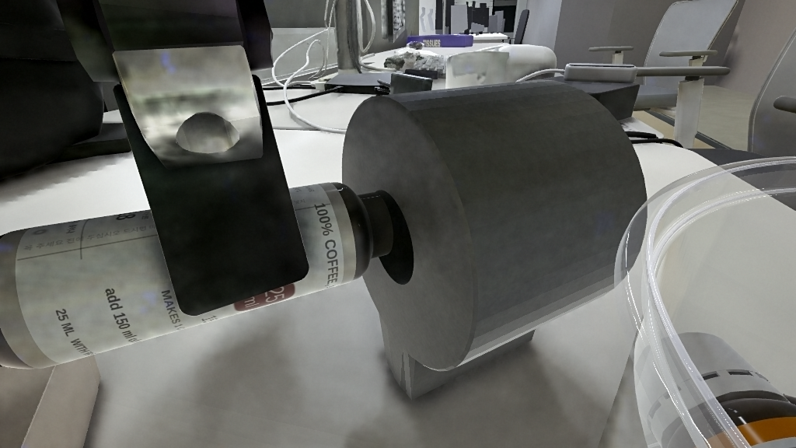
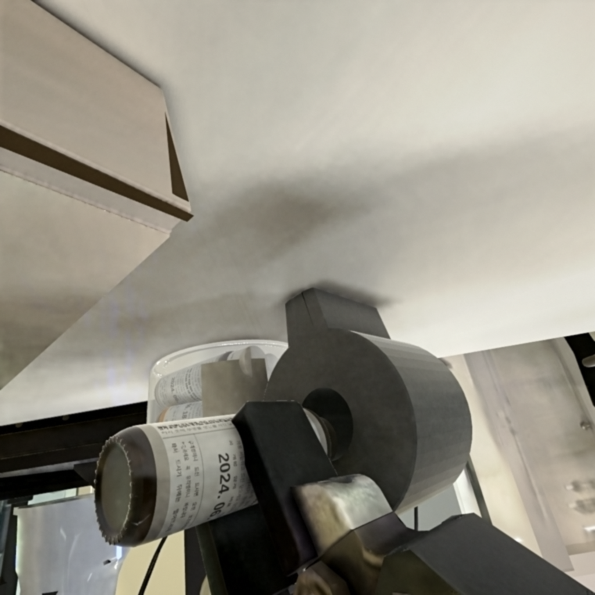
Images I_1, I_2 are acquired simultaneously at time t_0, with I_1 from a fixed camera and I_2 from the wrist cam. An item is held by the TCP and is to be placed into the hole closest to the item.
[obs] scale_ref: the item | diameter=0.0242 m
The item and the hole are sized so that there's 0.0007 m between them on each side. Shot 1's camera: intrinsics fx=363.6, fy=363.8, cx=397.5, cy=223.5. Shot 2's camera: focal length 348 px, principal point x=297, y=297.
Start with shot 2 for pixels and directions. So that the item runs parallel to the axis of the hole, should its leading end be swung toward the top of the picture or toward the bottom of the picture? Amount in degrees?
Down, 2 degrees
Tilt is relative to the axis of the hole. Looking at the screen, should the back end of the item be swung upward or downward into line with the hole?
upward
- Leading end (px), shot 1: x=378, y=223
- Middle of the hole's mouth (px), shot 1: x=389, y=237
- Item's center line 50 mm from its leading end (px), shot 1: x=143, y=274
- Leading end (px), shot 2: x=319, y=440
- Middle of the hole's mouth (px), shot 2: x=324, y=423
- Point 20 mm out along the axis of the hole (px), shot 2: x=285, y=427
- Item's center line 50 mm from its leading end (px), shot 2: x=195, y=468
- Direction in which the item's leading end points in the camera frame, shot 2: [0.67, 0.15, 0.72]
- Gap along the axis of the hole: 3.3 mm
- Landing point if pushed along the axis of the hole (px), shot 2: x=325, y=439
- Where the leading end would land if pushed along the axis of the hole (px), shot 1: x=390, y=220
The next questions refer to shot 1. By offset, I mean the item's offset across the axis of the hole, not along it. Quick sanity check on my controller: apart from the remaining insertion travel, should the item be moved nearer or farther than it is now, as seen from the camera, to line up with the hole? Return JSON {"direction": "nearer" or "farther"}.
{"direction": "farther"}
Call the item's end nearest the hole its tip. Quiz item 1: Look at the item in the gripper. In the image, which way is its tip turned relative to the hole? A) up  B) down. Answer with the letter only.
B
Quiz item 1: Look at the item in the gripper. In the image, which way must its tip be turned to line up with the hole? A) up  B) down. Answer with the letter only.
A
